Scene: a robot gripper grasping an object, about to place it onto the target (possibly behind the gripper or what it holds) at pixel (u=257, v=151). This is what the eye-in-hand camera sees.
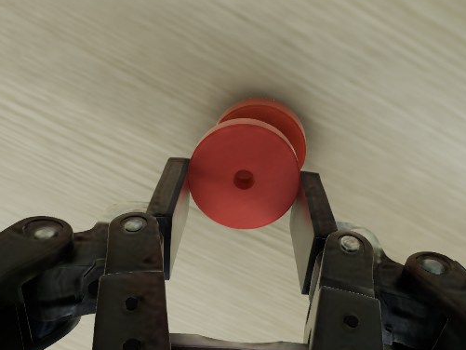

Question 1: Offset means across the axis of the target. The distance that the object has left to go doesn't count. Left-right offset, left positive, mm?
3.6 mm

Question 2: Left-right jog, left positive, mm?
-3.6 mm

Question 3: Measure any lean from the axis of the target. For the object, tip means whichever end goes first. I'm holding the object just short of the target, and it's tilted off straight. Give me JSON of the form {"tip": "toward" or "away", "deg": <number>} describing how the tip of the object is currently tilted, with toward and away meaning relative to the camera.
{"tip": "away", "deg": 9}

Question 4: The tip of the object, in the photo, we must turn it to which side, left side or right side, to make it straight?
right

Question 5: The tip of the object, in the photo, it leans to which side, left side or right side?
left

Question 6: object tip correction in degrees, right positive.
3
